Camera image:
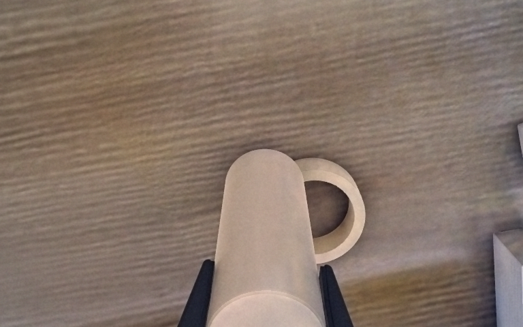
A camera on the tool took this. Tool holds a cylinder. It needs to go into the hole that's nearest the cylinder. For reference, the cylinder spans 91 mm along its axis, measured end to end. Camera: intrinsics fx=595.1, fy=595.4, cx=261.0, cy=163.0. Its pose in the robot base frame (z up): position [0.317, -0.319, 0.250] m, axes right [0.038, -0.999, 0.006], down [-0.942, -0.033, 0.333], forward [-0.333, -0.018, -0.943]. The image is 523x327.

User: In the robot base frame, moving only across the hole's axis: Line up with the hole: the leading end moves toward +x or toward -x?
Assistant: -x
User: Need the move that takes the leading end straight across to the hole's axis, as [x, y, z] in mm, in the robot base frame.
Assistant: [-14.8, -20.2, 0.0]
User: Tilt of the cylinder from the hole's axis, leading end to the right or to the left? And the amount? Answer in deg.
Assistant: Right, 1 deg
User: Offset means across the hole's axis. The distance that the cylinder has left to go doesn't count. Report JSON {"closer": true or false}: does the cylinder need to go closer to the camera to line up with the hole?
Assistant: {"closer": false}
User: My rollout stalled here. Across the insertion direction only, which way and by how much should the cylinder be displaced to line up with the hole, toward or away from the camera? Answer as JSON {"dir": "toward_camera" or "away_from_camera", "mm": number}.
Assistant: {"dir": "away_from_camera", "mm": 18.1}
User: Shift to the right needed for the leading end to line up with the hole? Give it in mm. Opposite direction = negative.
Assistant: 17.4
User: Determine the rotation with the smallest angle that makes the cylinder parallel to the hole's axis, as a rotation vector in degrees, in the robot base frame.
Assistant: [0, 3, 0]
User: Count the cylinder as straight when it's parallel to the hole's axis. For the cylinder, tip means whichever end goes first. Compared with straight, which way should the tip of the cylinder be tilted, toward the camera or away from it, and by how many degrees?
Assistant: Away from the camera, 3°
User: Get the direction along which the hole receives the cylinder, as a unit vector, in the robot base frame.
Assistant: [0.00, 0.00, -1.00]
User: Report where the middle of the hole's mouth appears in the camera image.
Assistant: (313, 218)
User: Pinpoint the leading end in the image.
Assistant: (264, 185)
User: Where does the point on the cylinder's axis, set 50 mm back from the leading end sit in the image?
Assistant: (265, 253)
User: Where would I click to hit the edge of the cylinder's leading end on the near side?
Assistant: (259, 149)
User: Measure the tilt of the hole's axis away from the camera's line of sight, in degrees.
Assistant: 25 deg
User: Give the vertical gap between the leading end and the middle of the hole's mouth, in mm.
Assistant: 3.3 mm
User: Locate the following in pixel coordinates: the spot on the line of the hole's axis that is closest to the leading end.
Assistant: (314, 222)
